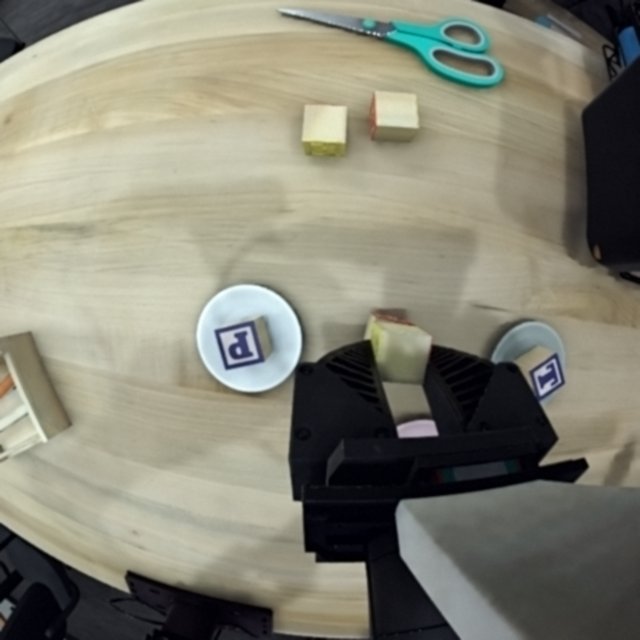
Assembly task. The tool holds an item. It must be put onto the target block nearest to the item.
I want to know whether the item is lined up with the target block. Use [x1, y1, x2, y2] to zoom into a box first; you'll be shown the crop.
[320, 280, 430, 390]
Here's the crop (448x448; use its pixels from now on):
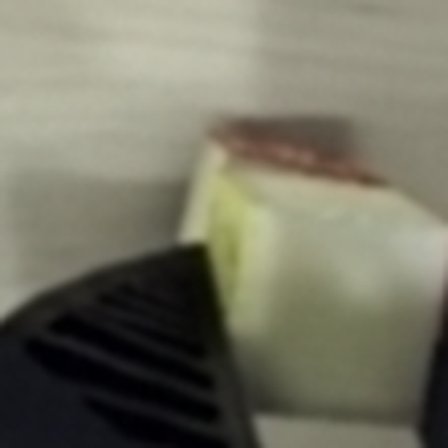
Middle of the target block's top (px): (289, 257)
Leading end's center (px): (293, 269)
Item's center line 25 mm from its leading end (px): (332, 313)
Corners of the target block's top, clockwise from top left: (224, 146), (396, 186), (349, 363), (179, 327)
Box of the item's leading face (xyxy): [185, 166, 400, 366]
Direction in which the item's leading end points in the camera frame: [-0.01, -0.17, 0.99]
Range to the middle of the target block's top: 22.1 cm
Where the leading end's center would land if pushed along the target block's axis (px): (284, 258)
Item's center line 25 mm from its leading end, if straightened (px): (324, 306)
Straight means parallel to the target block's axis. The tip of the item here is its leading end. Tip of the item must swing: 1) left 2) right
2
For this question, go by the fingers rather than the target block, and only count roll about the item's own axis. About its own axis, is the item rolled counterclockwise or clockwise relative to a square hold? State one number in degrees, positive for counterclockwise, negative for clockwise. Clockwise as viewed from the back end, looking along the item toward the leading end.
-5.5
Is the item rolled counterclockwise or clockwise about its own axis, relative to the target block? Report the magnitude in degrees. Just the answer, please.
Counterclockwise, 5.4°
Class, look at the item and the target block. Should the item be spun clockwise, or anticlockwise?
clockwise
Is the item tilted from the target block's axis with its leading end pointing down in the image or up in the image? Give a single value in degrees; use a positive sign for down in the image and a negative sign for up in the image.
-2.2
